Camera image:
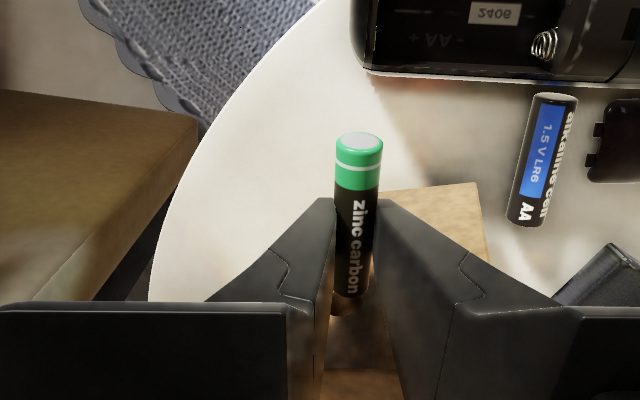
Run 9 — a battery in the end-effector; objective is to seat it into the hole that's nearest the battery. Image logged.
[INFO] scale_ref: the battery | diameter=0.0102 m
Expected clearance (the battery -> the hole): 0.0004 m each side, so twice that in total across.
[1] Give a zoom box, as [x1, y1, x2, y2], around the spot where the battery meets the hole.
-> [240, 180, 420, 360]
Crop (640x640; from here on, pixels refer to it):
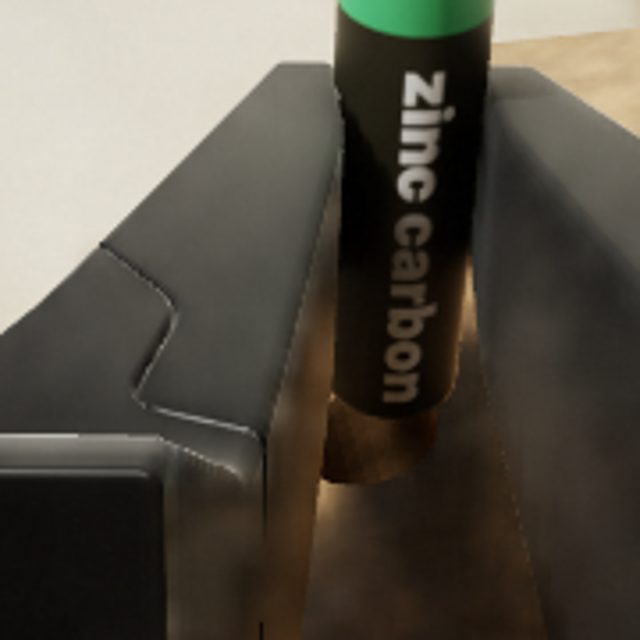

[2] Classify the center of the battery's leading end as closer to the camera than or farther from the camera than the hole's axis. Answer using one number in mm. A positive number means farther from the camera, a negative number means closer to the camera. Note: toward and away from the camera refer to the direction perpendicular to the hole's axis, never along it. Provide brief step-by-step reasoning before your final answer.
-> Leading end at (387, 384), hole at (367, 434)
Gap along the axis ≈ 3.0 mm
Pushed straight in, it lands at (395, 415)
Its miss has a component of 11.0 px farther from the camera
Scale that way ≈ 8.38 px/mm
Offset = 11.0 / 8.38 = 1.3 mm
Answer: +1.3

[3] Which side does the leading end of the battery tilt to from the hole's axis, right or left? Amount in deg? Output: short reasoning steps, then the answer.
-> Leading end at (387, 384)
30 mm back along its center line: (411, 55)
If it were straight, that would be at (299, 40)
The difference has a component of 102.1 px right
At about 14.9 px/mm, that's 102.1 / 14.9 = 6.9 mm
Its tail end leans asin(6.9 / 30) = 13° that way, so its leading end points left
Answer: 13° left

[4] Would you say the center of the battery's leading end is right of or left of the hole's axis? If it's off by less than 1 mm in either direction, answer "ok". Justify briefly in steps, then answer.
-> Leading end at (387, 384), hole at (367, 434)
Gap along the axis ≈ 3.0 mm
Pushed straight in, it lands at (395, 415)
Its miss has a component of 32.0 px right
Scale that way ≈ 12.98 px/mm
Offset = 32.0 / 12.98 = 2.5 mm
Answer: Right

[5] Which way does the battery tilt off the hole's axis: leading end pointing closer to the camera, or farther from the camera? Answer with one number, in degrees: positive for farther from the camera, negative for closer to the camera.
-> +9
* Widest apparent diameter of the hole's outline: 145 px
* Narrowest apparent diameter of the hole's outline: 94 px
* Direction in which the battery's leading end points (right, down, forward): [-0.02, 0.83, 0.55]
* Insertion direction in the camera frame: [0.23, 0.87, 0.43]
